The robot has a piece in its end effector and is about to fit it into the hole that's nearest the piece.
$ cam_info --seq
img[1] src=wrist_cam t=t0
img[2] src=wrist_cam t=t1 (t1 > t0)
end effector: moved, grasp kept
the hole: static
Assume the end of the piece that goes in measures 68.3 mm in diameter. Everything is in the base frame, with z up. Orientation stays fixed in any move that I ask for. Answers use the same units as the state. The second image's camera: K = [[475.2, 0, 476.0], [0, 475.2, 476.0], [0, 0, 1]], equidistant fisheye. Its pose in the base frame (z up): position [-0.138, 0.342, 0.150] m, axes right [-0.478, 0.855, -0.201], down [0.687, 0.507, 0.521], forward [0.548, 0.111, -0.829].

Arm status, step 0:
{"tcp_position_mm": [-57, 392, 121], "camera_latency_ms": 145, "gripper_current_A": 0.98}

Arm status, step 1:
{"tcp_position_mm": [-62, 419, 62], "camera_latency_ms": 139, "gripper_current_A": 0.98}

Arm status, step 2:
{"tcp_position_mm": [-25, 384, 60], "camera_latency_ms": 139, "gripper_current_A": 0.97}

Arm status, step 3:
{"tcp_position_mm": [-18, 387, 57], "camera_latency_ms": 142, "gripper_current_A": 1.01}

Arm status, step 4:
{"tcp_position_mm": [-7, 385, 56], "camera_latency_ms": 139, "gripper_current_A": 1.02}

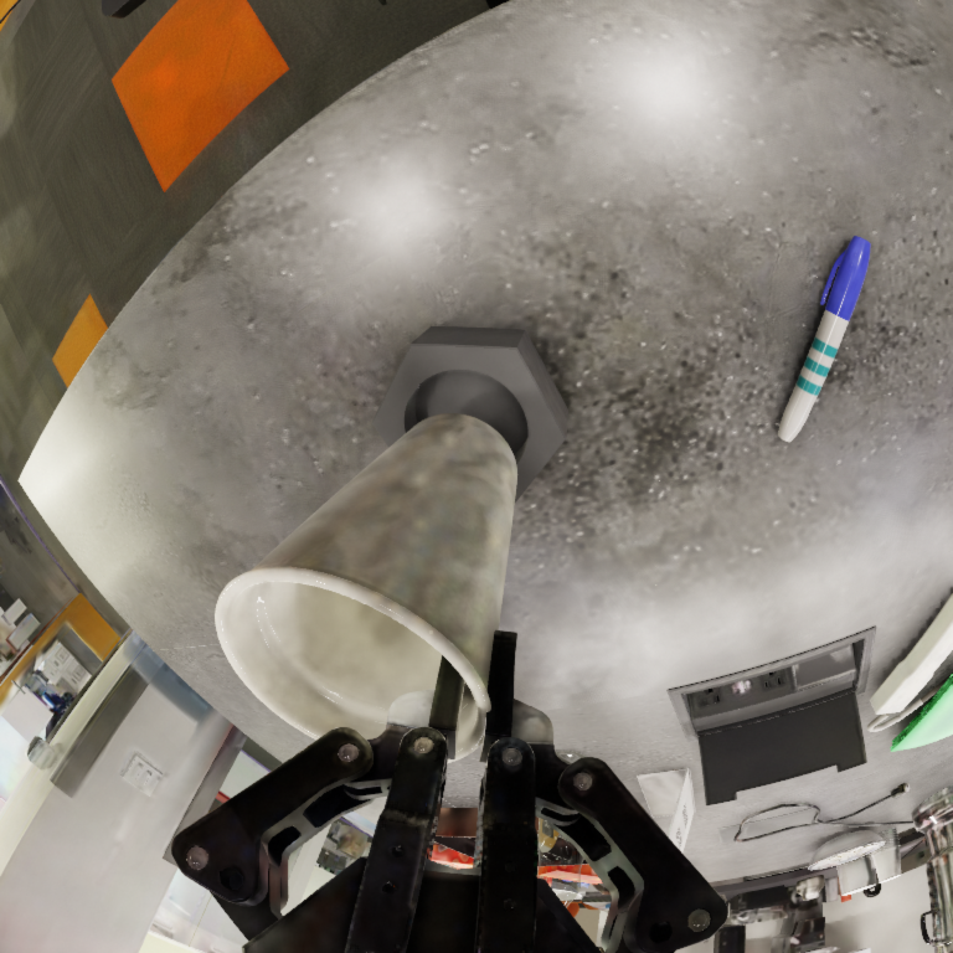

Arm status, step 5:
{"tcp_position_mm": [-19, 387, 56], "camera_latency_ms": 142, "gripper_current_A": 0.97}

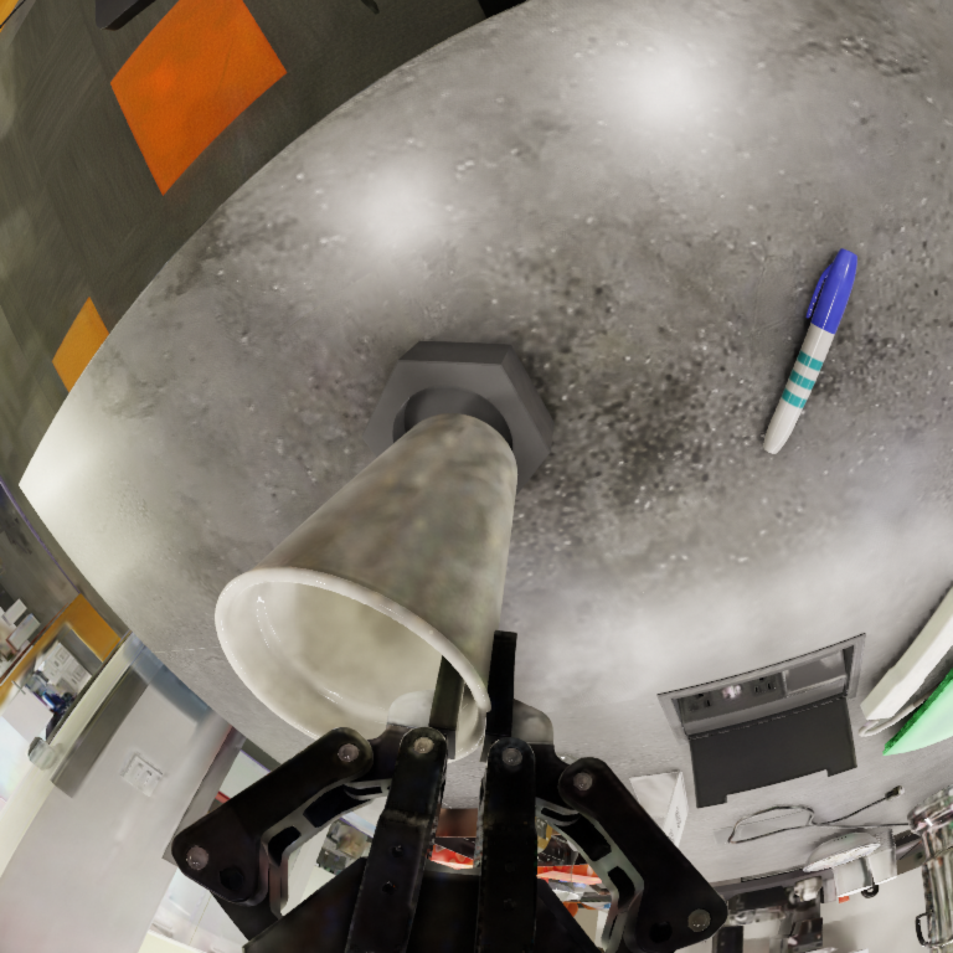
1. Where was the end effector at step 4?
[-7, 385, 56]

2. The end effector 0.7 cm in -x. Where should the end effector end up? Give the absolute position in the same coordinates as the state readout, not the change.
[-26, 387, 56]

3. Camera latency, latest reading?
142 ms
